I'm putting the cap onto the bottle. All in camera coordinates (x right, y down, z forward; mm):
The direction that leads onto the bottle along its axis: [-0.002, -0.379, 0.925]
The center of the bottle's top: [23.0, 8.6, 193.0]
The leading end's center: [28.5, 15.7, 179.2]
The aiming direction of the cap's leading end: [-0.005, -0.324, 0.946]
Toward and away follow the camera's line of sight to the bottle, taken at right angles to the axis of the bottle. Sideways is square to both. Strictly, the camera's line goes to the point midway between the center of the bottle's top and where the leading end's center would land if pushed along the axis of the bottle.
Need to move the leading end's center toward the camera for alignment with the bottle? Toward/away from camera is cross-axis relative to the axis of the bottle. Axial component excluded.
Yes

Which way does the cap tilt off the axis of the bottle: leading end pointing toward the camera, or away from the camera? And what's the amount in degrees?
Away, 3 degrees

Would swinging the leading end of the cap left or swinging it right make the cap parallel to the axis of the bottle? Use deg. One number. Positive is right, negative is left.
1

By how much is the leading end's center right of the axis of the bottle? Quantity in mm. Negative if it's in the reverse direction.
5
